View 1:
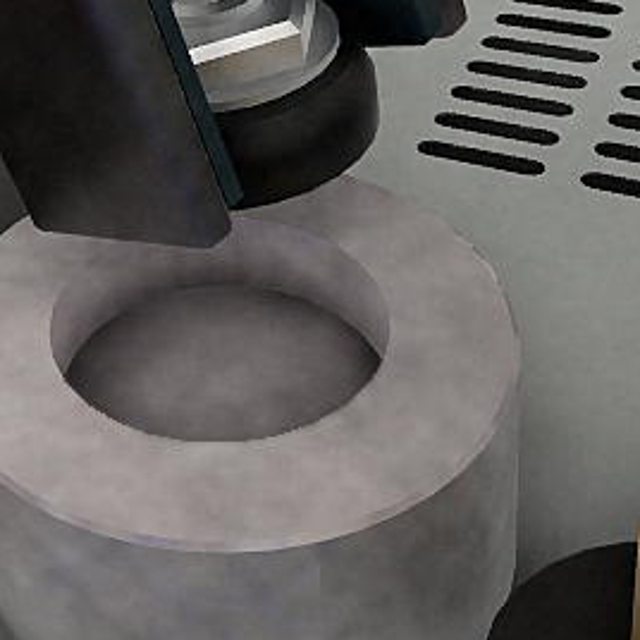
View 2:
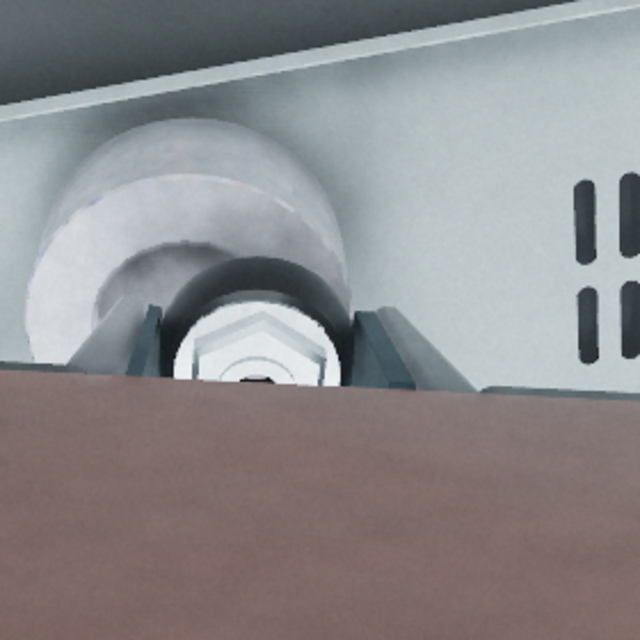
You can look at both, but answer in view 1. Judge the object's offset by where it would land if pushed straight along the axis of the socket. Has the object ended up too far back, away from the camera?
Yes
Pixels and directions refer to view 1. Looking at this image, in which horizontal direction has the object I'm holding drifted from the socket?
To the right.
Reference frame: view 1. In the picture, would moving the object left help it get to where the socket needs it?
Yes
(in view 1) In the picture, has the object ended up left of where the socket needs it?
No
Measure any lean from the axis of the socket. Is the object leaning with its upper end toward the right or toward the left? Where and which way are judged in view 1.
Its upper end is leaning toward the left.
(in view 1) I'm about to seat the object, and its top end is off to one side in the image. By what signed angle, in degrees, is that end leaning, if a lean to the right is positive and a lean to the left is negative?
-3°
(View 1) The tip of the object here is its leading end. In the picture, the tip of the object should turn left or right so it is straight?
left
